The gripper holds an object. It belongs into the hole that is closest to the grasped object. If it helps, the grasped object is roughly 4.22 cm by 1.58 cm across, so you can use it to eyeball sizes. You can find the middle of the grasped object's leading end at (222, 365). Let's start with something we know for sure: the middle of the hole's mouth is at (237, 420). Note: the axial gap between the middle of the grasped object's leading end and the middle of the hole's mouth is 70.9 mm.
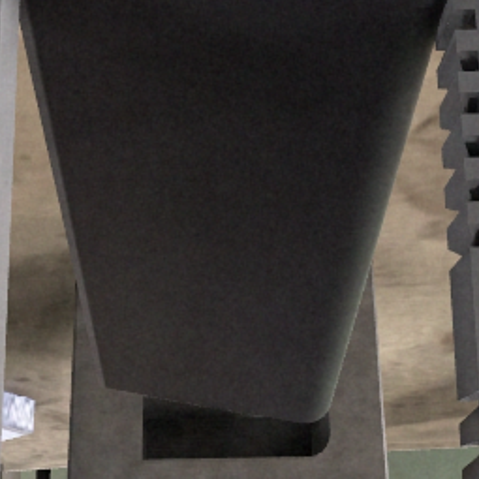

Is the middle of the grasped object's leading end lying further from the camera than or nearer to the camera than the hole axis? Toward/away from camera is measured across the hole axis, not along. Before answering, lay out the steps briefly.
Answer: Leading end at (222, 365), hole at (237, 420)
Gap along the axis ≈ 70.9 mm
Pushed straight in, it lands at (194, 460)
Its miss has a component of 51.6 px nearer to the camera
Scale that way ≈ 4.4 px/mm
Offset = 51.6 / 4.4 = 11.7 mm
Answer: nearer
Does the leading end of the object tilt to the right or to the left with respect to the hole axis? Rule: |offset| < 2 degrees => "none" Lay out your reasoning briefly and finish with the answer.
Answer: Leading end at (222, 365)
50 mm back along its center line: (226, 267)
If it were straight, that would be at (250, 265)
The difference has a component of 22.9 px to the left
At about 6.49 px/mm, that's 22.9 / 6.49 = 3.5 mm
Its back end leans asin(3.5 / 50) = 4° that way, so its leading end points to the right
Answer: right
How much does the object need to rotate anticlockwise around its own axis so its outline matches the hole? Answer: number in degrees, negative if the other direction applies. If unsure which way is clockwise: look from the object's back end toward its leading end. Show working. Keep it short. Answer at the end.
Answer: Across its leading end, its midline runs from (109, 344) to (334, 385)
Matched to the hole, that would run from (106, 368) to (335, 361)
So it's rolled about 12° clockwise
Answer: 12
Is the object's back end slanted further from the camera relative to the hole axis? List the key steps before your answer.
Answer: If it were straight, the object would be seen about 18° from end-on
It's seen about 17° from end-on
Its back end leans 18 - 17 = 1° nearer to the camera, so its leading end points further from the camera
Answer: no
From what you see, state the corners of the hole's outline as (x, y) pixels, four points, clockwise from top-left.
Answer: (143, 385), (327, 383), (331, 456), (142, 459)
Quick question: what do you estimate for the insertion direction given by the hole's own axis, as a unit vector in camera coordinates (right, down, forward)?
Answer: [-0.16, 0.51, 0.84]
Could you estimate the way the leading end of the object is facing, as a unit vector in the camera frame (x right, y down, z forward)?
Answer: [-0.09, 0.51, 0.86]
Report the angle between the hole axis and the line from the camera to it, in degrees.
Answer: 16
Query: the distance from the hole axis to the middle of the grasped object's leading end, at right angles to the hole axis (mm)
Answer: 13.4
